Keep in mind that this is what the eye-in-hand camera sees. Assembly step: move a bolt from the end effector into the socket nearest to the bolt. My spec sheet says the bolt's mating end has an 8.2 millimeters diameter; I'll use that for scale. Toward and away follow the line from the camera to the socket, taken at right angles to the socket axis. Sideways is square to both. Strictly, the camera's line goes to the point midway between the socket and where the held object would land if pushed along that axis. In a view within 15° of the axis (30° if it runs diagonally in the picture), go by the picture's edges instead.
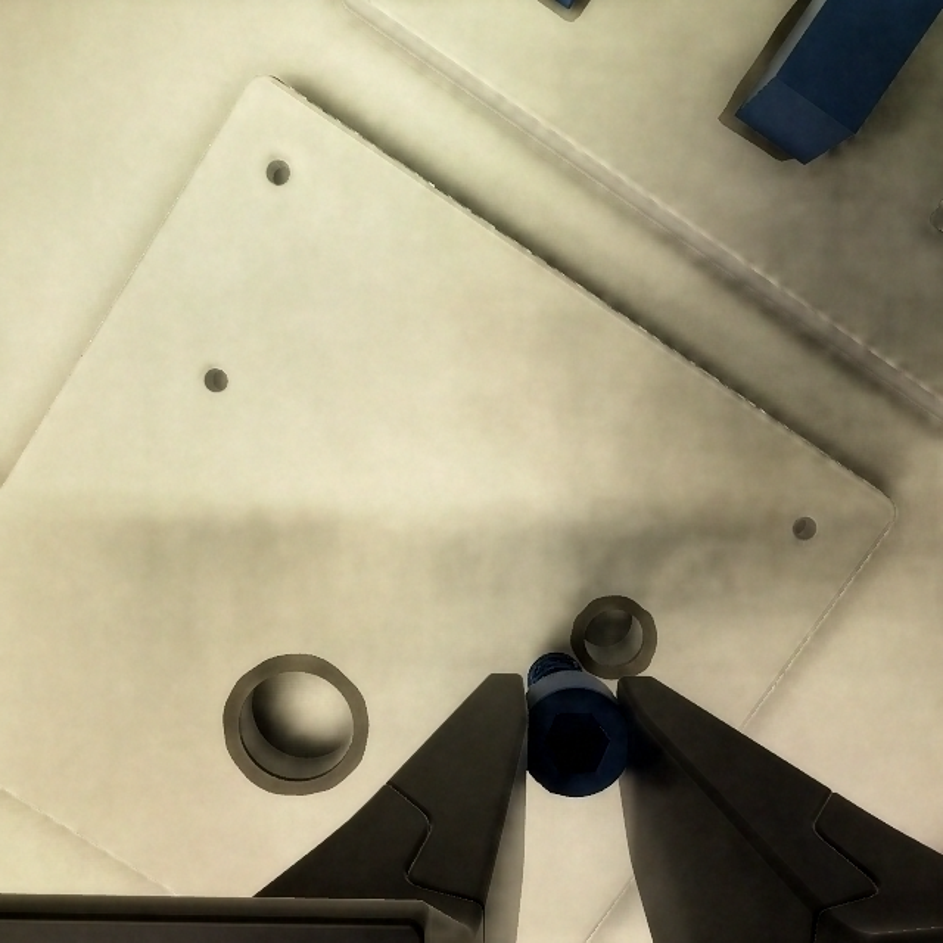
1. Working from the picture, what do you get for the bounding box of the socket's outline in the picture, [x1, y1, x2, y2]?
[584, 609, 643, 667]
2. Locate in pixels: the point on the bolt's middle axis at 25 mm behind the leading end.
[573, 733]
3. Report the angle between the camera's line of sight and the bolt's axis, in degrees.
15.1°
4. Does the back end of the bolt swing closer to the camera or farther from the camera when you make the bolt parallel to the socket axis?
Farther
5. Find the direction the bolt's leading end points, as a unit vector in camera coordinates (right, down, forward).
[0.01, -0.02, 1.00]
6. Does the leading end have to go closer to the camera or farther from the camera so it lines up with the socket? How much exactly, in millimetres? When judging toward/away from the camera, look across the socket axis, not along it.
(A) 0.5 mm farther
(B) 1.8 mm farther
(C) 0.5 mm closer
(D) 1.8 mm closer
D
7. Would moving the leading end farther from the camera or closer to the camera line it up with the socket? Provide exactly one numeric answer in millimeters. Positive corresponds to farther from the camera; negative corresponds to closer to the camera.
-1.8
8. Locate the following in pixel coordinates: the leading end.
[555, 679]
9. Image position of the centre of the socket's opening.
[614, 638]
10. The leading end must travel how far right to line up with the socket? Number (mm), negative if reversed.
+10.2
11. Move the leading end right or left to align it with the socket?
Right
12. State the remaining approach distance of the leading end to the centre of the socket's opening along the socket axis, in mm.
2.3 mm
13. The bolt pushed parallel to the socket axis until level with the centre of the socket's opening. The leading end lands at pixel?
[553, 673]
